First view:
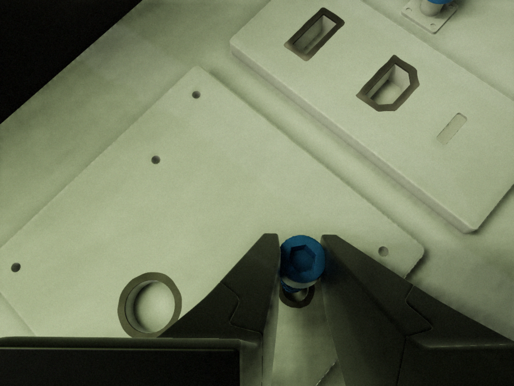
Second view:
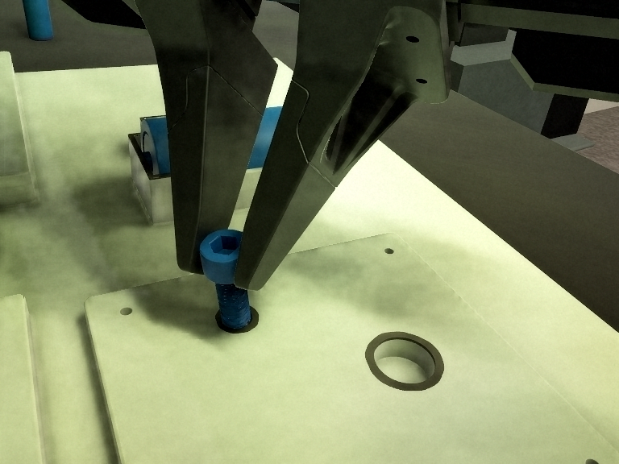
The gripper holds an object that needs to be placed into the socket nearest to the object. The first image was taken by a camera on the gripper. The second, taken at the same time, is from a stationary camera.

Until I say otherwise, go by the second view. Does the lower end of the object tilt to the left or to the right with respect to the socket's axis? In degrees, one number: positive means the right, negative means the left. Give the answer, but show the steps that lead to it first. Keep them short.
Lower end at [236, 318]
20 mm back along its center line: [228, 268]
If it were straight, that would be at [237, 263]
The difference has a component of 9.2 px to the left
At about 3.82 px/mm, that's 9.2 / 3.82 = 2.4 mm
Its tail end leans asin(2.4 / 20) = 7° that way, so its lower end points to the right
Answer: 7

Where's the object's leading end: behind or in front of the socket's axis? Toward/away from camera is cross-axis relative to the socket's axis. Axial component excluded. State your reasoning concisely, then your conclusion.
Lower end at [236, 318], socket at [237, 317]
Gap along the axis ≈ 2.0 mm
Pushed straight in, it lands at [236, 323]
Its miss has a component of 6.2 px toward the viewer
Scale that way ≈ 2.4 px/mm
Offset = 6.2 / 2.4 = 2.6 mm
Answer: In front

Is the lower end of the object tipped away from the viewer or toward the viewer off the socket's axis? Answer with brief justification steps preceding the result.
If it were straight, the object would be seen about 47° from end-on
It's seen about 42° from end-on
Its tail end leans 47 - 42 = 5° toward the viewer, so its lower end points away from the viewer
Answer: Away
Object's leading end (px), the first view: [292, 280]
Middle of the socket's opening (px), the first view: [295, 287]
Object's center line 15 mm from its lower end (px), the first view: [297, 269]
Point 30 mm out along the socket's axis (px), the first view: [299, 282]
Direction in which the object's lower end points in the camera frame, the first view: [0.00, 0.41, 0.91]
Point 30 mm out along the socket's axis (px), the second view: [239, 232]
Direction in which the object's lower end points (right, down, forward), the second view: [0.02, 0.76, 0.64]
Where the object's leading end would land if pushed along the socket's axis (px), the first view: [292, 280]
